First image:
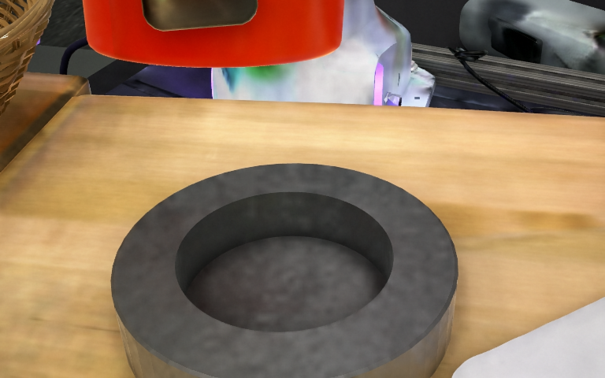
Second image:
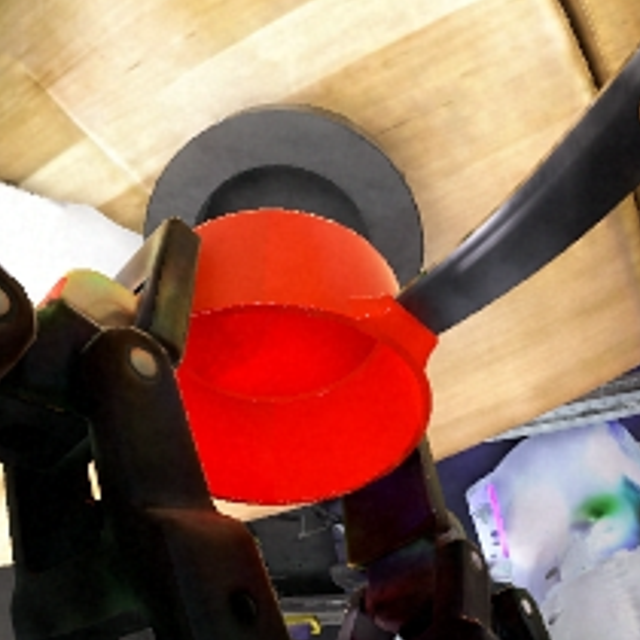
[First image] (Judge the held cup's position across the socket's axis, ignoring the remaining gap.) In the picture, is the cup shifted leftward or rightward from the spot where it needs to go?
It's shifted leftward.
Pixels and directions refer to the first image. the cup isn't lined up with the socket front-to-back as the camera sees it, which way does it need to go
back, away from the camera
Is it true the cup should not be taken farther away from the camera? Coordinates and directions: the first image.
No
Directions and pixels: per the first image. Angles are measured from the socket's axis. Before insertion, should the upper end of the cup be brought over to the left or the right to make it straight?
left
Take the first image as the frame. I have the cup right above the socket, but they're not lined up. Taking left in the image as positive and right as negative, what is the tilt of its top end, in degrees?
-4°
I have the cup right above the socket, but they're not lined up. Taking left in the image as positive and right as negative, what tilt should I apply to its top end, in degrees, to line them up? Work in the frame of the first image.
4°
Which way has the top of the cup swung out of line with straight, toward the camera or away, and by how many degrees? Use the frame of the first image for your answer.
Away from the camera, 14°
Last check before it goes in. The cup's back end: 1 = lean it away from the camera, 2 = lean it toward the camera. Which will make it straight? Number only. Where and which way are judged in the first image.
2
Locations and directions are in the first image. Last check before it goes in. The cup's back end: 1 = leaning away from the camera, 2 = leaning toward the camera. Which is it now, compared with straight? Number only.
1
